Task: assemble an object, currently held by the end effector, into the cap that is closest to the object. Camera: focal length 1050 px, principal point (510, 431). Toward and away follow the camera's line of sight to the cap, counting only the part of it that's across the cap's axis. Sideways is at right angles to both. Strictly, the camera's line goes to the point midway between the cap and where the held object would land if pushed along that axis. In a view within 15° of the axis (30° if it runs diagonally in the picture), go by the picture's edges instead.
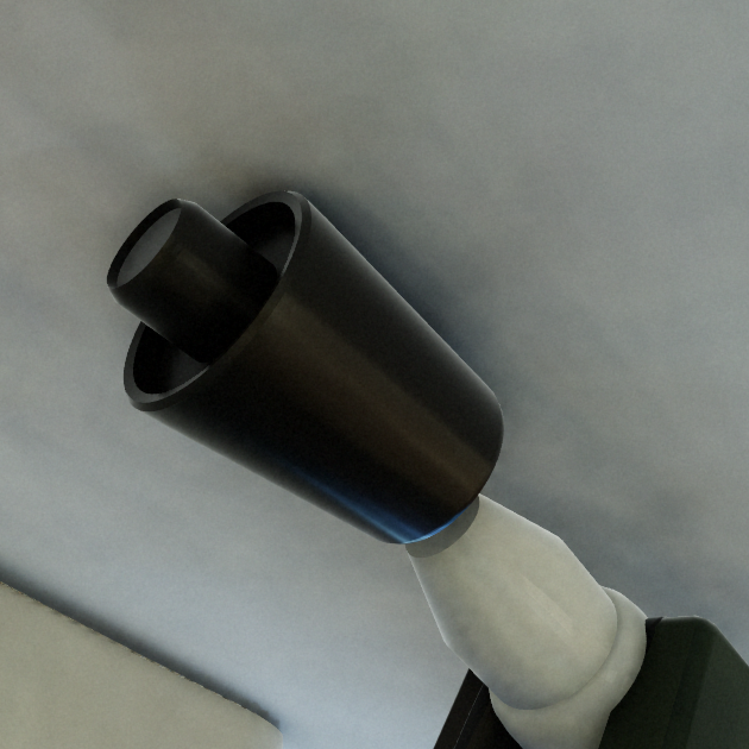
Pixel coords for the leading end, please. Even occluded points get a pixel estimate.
(441, 522)
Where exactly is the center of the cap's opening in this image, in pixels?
(432, 462)
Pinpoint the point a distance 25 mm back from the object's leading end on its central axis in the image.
(585, 682)
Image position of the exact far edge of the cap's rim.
(393, 435)
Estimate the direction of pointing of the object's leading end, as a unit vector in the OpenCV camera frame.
[-0.54, -0.68, -0.49]
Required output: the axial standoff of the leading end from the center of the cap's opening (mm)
6 mm
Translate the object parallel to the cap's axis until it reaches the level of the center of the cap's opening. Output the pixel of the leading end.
(394, 488)
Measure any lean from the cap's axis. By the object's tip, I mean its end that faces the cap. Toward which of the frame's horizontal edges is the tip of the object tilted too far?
Toward the top edge
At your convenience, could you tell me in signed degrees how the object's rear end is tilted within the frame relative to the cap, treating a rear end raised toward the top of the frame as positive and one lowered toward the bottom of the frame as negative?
-11°
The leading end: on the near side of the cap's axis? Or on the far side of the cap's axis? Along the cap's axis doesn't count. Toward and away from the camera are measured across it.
Far side
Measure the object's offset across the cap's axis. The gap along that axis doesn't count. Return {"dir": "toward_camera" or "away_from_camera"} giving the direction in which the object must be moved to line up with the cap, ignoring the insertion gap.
{"dir": "toward_camera"}
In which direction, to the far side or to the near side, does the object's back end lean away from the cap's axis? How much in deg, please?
Near side, 6 deg
